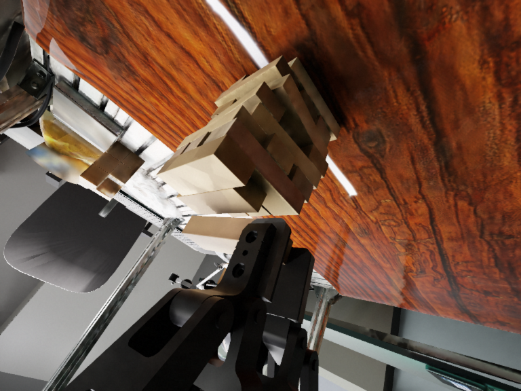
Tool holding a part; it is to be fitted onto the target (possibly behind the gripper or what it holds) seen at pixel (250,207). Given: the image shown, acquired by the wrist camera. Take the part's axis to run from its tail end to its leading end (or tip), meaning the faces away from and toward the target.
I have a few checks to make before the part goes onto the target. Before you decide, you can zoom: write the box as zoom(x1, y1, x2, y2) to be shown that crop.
zoom(160, 110, 330, 280)
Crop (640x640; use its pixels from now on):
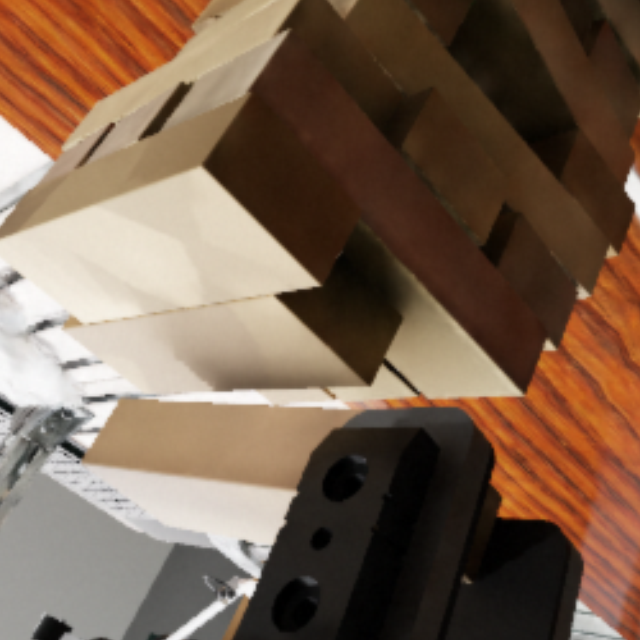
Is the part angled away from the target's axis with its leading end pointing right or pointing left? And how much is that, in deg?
Left, 1°
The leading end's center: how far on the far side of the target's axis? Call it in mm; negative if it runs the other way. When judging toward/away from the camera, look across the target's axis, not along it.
-17
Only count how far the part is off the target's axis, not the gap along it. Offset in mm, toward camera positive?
17 mm
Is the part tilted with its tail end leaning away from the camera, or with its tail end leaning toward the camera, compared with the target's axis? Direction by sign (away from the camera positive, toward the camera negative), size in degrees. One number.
-1
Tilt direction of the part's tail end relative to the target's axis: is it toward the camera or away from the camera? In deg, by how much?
Toward, 1°
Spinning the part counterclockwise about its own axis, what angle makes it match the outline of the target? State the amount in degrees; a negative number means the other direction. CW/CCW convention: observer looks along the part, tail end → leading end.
+5
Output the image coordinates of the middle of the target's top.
(340, 367)
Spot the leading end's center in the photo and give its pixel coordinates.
(292, 441)
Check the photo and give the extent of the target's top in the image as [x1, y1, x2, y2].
[261, 326, 421, 402]
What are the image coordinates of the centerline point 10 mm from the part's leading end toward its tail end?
(268, 492)
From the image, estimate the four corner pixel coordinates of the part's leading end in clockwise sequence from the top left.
(119, 396), (431, 411), (504, 497), (199, 462)
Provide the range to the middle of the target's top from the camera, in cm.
18.3 cm
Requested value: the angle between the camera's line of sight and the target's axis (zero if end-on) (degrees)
66°
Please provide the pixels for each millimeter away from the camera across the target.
2.0
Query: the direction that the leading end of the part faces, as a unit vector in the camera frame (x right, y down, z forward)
[0.37, -0.79, 0.49]
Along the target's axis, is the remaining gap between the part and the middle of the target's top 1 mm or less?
No
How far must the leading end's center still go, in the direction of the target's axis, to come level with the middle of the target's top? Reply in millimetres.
25 mm
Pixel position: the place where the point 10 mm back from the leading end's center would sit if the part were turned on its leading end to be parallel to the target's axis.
(266, 491)
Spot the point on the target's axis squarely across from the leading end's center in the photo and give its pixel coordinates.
(287, 471)
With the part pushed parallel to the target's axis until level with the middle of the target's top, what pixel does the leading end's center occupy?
(349, 330)
